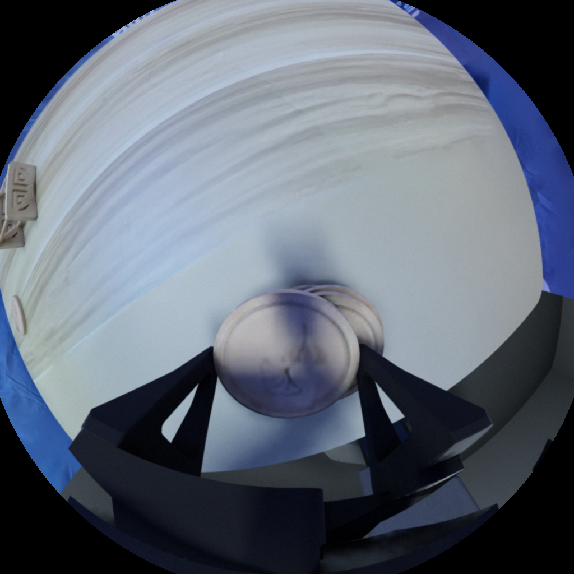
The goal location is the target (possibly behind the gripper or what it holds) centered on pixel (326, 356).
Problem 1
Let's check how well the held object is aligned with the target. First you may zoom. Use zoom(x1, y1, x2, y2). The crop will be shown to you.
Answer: zoom(60, 180, 410, 530)
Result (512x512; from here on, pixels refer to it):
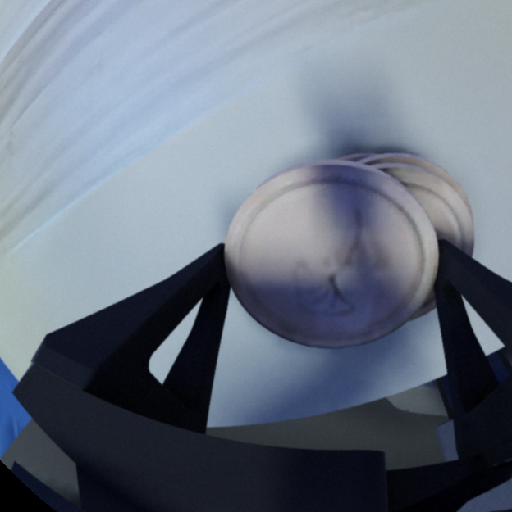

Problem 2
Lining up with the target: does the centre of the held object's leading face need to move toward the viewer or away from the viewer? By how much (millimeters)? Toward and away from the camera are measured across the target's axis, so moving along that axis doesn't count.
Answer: 10 mm away
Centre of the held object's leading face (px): [331, 261]
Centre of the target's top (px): [389, 258]
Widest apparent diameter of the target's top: 182 px
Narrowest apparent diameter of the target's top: 156 px
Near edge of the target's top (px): [375, 168]
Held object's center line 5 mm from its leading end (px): [331, 267]
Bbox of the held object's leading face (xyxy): [230, 159, 433, 336]
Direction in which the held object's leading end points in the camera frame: [0.01, -0.17, 0.99]
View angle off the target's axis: 30°
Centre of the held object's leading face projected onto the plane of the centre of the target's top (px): [331, 248]
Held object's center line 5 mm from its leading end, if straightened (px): [331, 267]
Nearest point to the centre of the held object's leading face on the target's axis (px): [394, 270]
